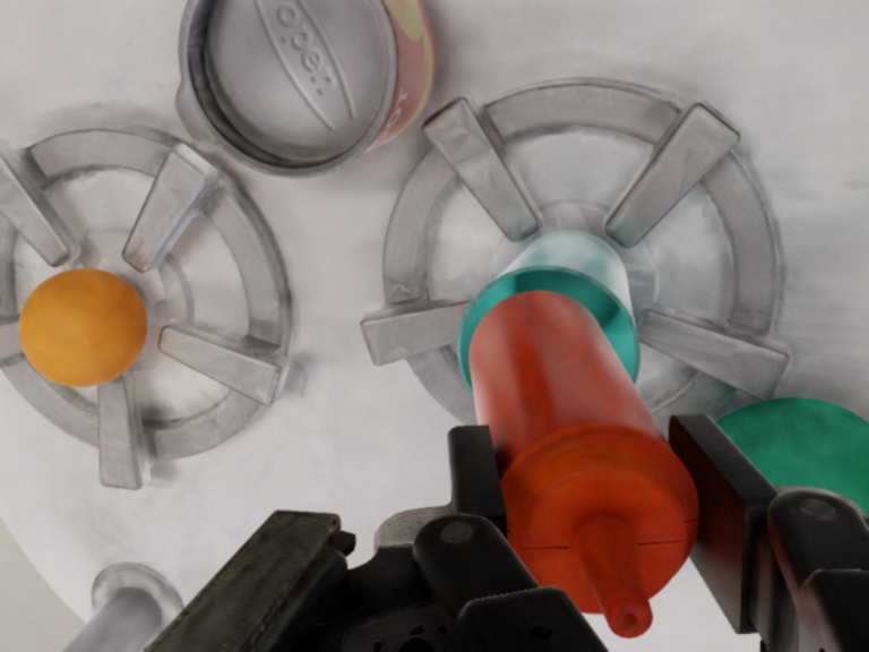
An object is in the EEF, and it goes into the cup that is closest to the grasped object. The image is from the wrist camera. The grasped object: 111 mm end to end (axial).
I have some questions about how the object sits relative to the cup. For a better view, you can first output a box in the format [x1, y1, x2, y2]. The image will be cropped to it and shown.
[210, 122, 740, 652]
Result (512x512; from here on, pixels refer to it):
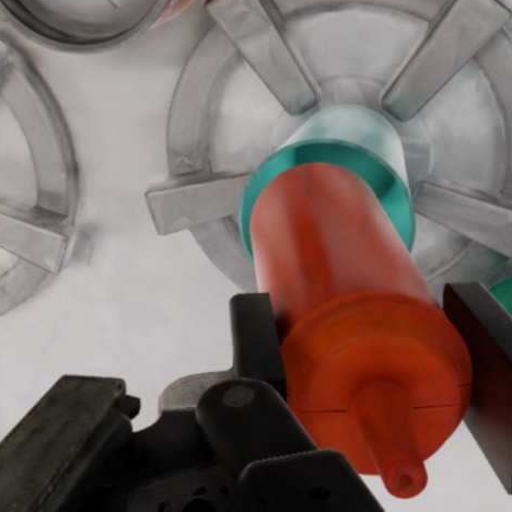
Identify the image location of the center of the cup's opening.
(324, 224)
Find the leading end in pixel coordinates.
(315, 225)
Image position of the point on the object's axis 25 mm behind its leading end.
(327, 259)
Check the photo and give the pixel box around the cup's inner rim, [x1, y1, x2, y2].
[243, 143, 410, 301]
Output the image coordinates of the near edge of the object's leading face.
(335, 163)
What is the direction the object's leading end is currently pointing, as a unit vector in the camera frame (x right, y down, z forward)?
[-0.01, -0.30, 0.95]
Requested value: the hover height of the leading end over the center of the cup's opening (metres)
0.0103
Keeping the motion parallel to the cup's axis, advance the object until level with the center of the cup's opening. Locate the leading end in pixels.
(320, 212)
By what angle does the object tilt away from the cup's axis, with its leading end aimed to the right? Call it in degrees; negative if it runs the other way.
-13
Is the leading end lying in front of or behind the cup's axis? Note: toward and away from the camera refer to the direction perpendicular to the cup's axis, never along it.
in front
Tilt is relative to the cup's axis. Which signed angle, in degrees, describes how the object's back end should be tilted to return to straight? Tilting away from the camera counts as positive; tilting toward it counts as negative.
+5°
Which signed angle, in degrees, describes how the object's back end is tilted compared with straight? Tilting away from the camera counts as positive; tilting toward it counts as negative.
-5°
